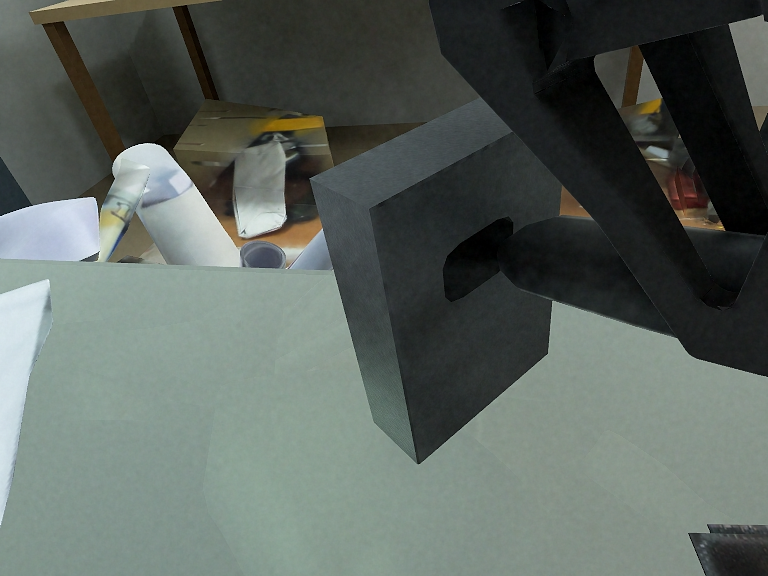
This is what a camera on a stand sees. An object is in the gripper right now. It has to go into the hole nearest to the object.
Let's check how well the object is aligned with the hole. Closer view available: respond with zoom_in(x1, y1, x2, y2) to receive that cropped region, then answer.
zoom_in(298, 60, 768, 530)
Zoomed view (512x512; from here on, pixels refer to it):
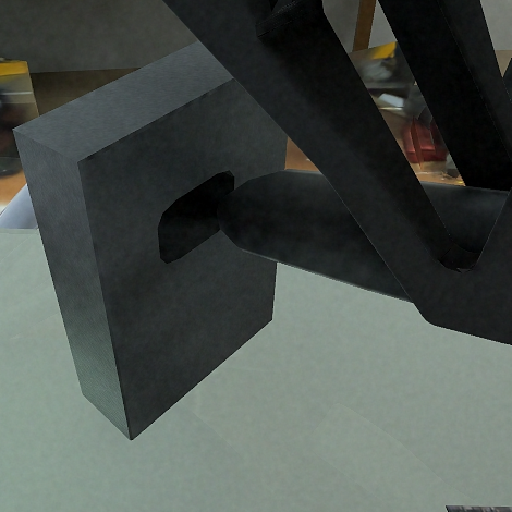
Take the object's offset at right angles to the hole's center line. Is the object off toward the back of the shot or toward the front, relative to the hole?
Toward the back
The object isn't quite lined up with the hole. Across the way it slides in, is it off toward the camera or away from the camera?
away
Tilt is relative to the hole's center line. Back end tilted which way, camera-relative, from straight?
Toward the camera.
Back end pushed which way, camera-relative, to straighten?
Away from the camera.
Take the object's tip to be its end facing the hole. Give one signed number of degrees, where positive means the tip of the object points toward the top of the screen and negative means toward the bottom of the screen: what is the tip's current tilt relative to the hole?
-10
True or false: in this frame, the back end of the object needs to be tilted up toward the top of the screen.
False
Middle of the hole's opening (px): (198, 216)
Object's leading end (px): (240, 204)
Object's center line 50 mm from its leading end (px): (448, 245)
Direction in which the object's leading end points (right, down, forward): [-0.58, -0.22, 0.79]
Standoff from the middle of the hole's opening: 8.0 mm
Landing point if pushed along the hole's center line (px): (216, 193)
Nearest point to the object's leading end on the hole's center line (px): (221, 228)
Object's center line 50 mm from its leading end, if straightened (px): (440, 293)
